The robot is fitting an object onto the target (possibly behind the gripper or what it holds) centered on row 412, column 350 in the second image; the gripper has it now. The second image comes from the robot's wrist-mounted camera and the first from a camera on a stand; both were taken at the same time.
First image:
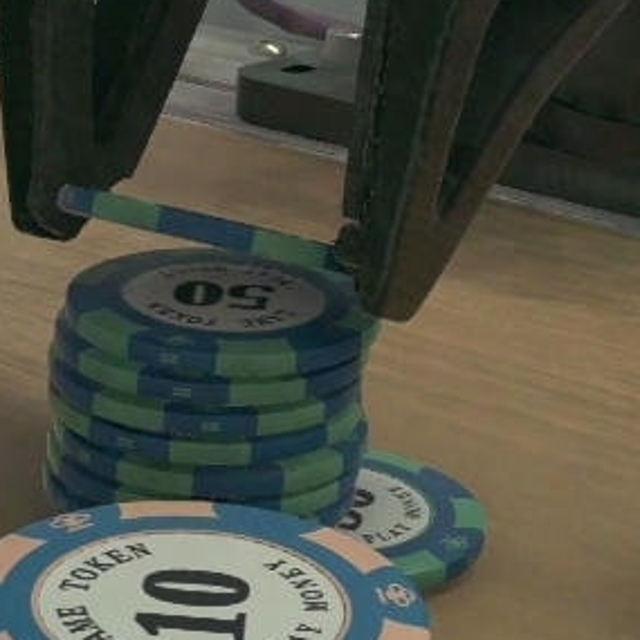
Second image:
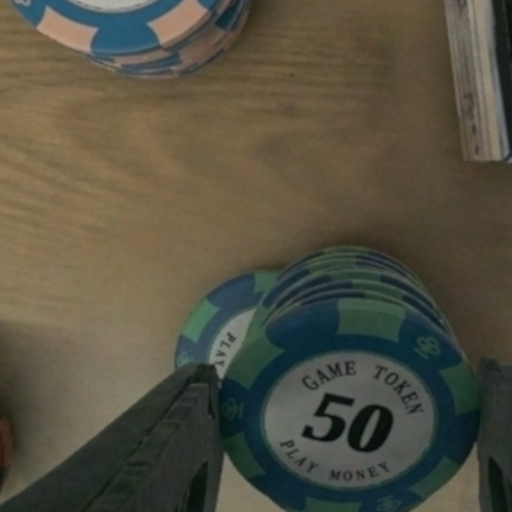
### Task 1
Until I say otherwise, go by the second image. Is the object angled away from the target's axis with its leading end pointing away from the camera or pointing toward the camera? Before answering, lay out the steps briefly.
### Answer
If it were straight, the object would be seen about 22° from end-on
It's seen about 42° from end-on
Its tail end leans 42 - 22 = 20° away from the camera, so its leading end points toward the camera
=> Toward

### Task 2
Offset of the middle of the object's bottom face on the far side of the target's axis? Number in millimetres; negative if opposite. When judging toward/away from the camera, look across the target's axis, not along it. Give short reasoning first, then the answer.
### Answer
The second image: leading end at [349, 407], target at [350, 412]
The first image: leading end at [215, 246], target at [225, 293]
Let g be the gap along the axis, d the offset away from the second image's camera, and s the offset to the right in the second image
s ≈ -0.1 mm
In the second image it looks -0.7 mm out along the axis: 0.39 g + 0.92 d = -0.7
In the first image it looks 5.7 mm out along the axis: 0.94 g + 0.3 d + 0.14 s = 5.7
Solving: g = 7.3 mm, d = -3.9 mm
=> -3.9

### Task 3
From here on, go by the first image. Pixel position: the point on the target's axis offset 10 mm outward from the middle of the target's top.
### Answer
[230, 217]

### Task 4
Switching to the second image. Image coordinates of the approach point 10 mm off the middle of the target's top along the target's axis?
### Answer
[350, 440]

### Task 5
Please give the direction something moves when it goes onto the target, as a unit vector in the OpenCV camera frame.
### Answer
[-0.03, 0.00, 1.00]

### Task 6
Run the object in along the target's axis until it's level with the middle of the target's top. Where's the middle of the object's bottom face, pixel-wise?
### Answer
[349, 389]

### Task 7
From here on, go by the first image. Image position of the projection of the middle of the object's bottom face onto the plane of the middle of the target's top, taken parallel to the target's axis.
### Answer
[212, 301]

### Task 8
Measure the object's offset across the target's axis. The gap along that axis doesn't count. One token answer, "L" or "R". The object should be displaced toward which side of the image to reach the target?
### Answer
R

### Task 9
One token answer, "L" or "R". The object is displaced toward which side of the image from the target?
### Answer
L
